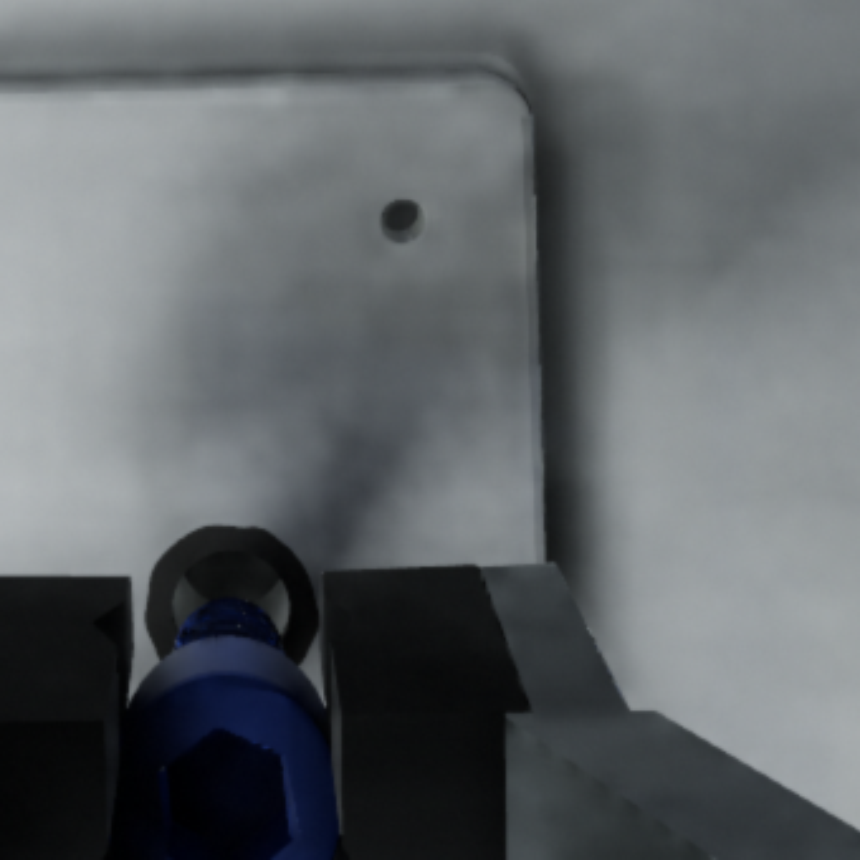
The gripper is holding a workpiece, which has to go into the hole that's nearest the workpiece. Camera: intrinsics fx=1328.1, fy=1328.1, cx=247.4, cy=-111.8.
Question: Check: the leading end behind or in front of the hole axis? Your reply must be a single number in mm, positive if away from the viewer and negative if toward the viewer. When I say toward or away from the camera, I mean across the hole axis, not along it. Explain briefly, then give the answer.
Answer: Leading end at [228, 656], hole at [230, 610]
Gap along the axis ≈ 1.8 mm
Pushed straight in, it lands at [228, 644]
Its miss has a component of 33.7 px away from the viewer
Scale that way ≈ 13.49 px/mm
Offset = 33.7 / 13.49 = 2.5 mm
Answer: 2.5
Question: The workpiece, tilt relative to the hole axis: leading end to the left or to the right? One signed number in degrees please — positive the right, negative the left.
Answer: 0
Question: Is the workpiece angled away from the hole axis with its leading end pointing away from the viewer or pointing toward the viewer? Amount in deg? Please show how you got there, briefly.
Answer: Leading end at [228, 656]
20 mm back along its center line: [226, 751]
If it were straight, that would be at [222, 836]
The difference has a component of 79.4 px toward the viewer
At about 17.23 px/mm, that's 79.4 / 17.23 = 4.6 mm
Its back end leans asin(4.6 / 20) = 13° that way, so its leading end points away from the viewer
Answer: Away, 13°
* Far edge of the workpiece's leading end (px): [226, 720]
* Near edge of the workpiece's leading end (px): [230, 595]
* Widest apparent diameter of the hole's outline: 121 px
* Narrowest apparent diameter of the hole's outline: 117 px
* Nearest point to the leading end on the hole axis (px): [230, 622]
